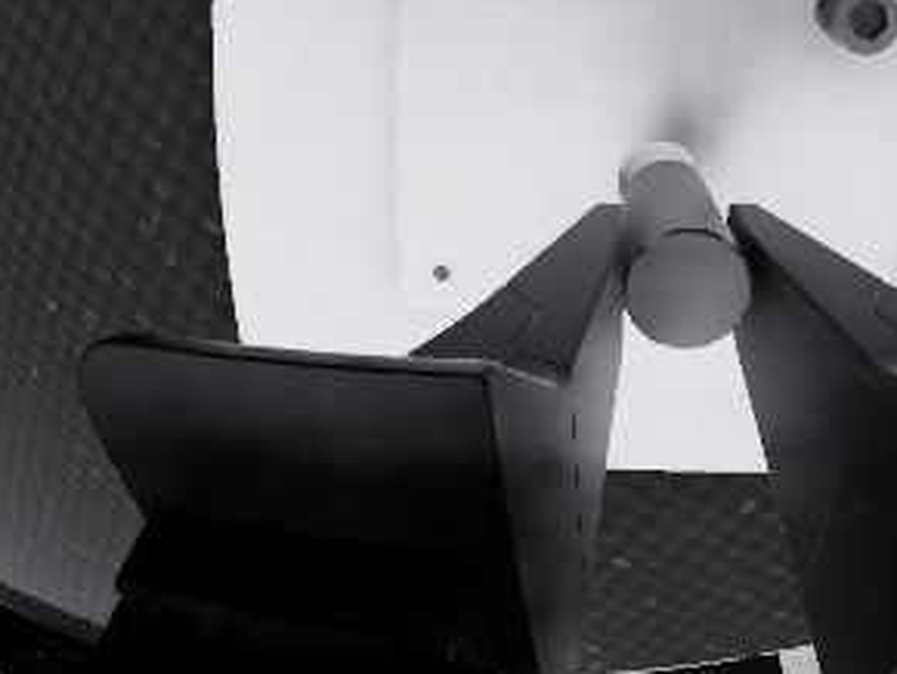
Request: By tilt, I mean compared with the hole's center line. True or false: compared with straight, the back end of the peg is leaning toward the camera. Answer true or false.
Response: true
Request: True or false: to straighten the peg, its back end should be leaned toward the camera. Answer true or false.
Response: false
